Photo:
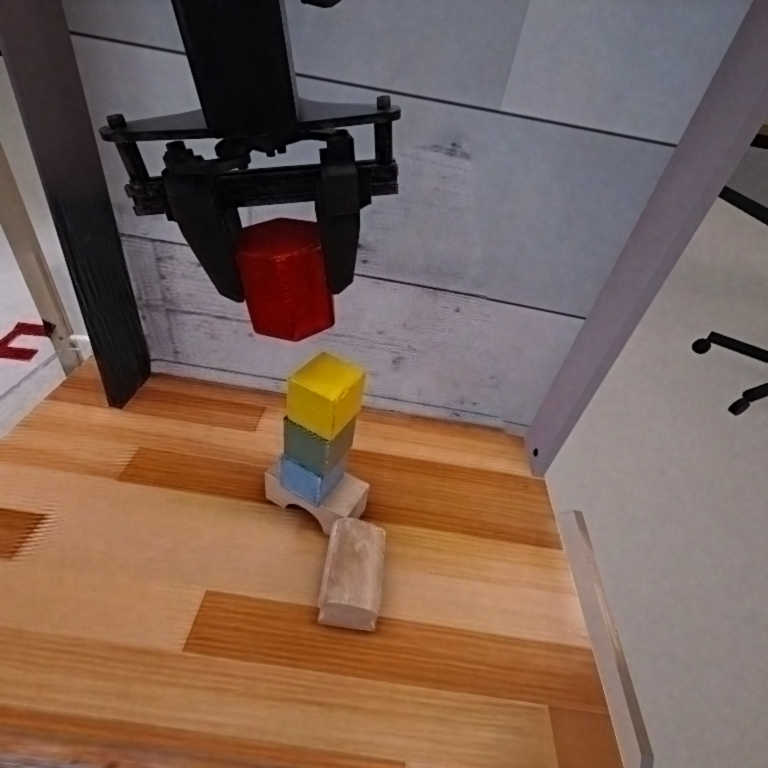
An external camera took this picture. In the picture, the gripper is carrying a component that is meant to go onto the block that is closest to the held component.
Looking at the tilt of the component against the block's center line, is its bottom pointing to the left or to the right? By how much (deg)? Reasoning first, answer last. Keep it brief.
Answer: Bottom at (295, 317)
30 mm back along its center line: (284, 259)
If it were straight, that would be at (296, 258)
The difference has a component of 12.3 px to the left
At about 2.34 px/mm, that's 12.3 / 2.34 = 5.3 mm
Its tail end leans asin(5.3 / 30) = 10° that way, so its bottom points to the right
Answer: 10° right
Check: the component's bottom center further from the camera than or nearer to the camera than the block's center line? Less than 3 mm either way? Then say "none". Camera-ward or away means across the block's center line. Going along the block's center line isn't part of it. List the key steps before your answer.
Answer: Bottom at (295, 317), block at (328, 373)
Gap along the axis ≈ 23.8 mm
Pushed straight on, it lands at (294, 356)
Its miss has a component of 15.4 px further from the camera
Scale that way ≈ 1.22 px/mm
Offset = 15.4 / 1.22 = 12.6 mm
Answer: further
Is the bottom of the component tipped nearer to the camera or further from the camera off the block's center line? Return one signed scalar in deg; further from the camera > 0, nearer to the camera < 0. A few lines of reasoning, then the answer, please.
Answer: If it were straight, the component would be seen about 58° from end-on
It's seen about 57° from end-on
Its tail end leans 58 - 57 = 1° nearer to the camera, so its bottom points further from the camera
Answer: 1
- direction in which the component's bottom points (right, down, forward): [0.03, 0.74, 0.68]
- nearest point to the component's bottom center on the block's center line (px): (331, 334)
